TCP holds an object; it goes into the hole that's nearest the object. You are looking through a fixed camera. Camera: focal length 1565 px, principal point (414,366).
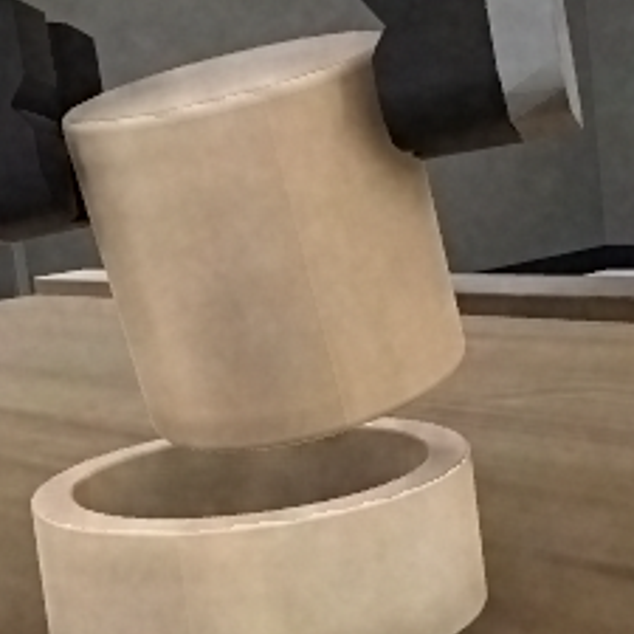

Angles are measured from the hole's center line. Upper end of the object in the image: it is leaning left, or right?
left

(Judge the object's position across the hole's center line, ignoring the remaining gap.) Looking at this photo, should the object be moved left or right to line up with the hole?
It should be moved left.

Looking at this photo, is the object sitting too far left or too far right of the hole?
It's sitting too far right.

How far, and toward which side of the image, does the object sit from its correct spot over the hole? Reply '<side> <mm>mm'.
right 6.1mm

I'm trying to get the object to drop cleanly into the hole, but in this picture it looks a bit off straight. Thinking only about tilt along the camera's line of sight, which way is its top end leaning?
Toward the camera

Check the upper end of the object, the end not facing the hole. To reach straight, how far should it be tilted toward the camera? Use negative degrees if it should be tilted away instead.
-9°
